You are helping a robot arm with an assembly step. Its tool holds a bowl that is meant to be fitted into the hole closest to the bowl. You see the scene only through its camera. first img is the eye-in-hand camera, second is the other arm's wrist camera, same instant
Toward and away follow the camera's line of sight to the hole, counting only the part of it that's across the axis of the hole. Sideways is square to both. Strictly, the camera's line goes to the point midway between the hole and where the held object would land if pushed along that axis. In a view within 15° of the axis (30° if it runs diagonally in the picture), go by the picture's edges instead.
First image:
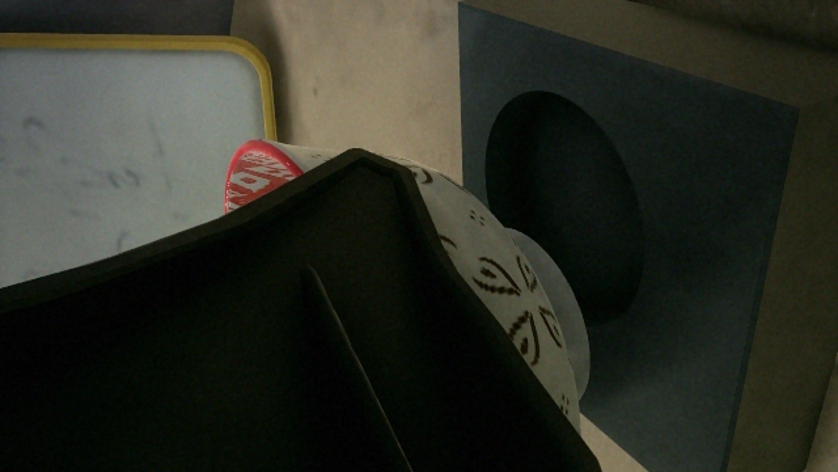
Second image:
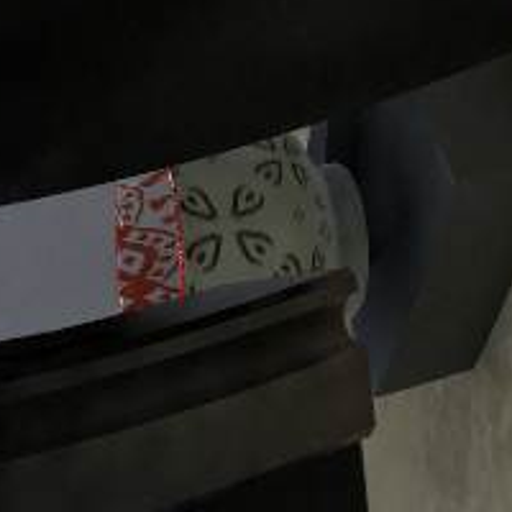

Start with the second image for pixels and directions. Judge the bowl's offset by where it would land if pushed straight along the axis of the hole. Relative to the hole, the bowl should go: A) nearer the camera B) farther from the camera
B
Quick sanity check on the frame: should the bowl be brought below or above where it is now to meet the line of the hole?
Above
